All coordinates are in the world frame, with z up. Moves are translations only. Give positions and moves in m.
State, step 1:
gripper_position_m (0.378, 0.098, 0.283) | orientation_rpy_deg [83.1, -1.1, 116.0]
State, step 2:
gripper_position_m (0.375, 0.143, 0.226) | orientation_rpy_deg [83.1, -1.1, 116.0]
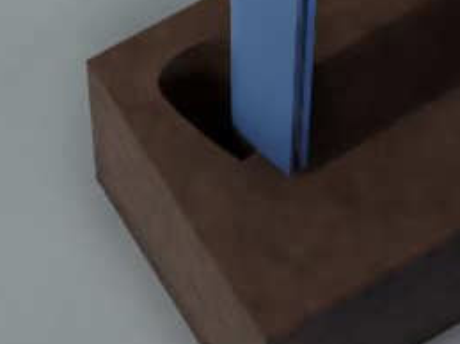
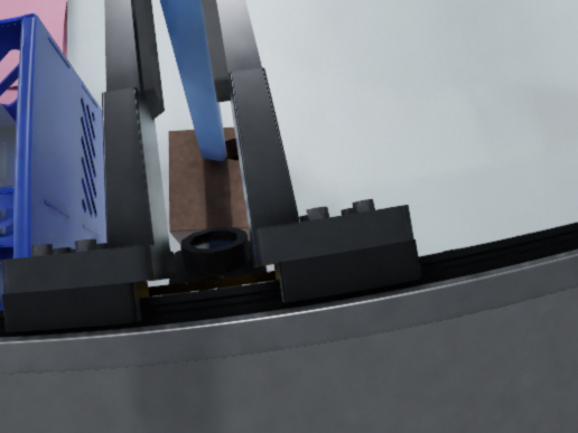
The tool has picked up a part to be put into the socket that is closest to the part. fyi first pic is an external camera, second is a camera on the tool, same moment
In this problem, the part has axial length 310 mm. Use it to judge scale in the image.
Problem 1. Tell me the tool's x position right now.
0.375 m

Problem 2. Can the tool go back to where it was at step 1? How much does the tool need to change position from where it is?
(0.003, -0.045, 0.057)

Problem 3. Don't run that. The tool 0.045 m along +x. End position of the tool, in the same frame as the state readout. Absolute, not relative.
(0.420, 0.143, 0.226)
